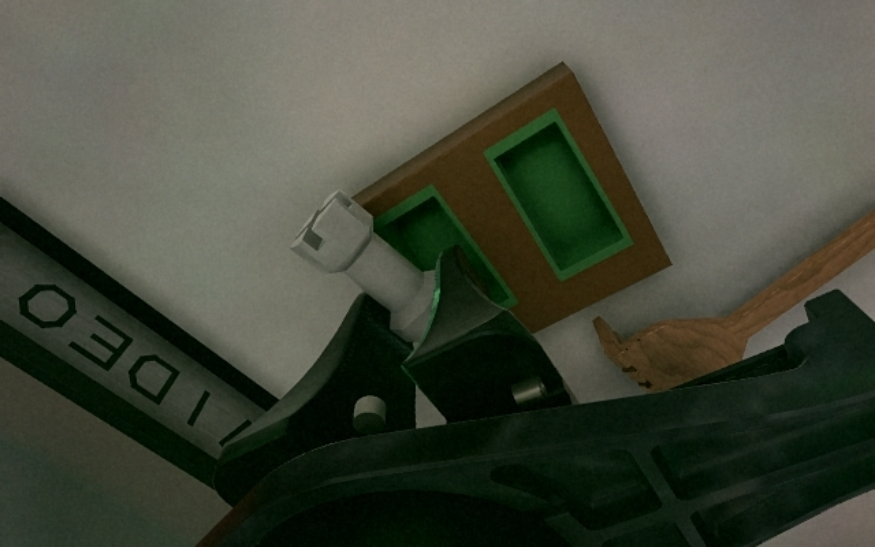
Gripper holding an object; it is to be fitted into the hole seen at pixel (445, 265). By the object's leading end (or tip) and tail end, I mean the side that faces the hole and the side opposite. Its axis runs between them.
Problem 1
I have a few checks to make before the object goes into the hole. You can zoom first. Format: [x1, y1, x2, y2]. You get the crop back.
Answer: [180, 0, 610, 430]
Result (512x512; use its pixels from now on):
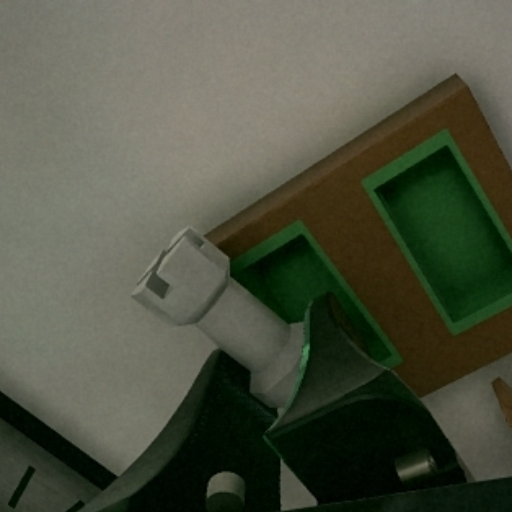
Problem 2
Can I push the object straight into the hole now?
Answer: Not yet. Twist the object 12.8° clockwise, as seen from its tail end. Shift the object 21.5 mm right and 9.5 mm farther from the camera. Then push it straight in.
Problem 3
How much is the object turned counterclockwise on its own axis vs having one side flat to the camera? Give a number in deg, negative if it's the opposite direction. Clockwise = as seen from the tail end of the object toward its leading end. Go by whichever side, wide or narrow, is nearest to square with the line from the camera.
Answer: -30.1
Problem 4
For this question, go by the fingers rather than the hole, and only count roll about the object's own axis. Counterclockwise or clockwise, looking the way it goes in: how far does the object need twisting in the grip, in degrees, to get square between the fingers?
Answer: clockwise, 14.8 degrees
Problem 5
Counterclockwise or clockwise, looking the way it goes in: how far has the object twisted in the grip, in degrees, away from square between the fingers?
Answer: counterclockwise, 14.8 degrees
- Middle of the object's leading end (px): (238, 298)
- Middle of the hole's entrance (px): (316, 316)
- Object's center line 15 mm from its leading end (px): (231, 327)
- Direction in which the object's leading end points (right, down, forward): [0.01, -0.51, 0.86]
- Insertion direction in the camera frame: [0.02, -0.50, 0.87]
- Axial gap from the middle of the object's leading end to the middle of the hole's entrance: 12.5 mm
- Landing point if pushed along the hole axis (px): (243, 276)
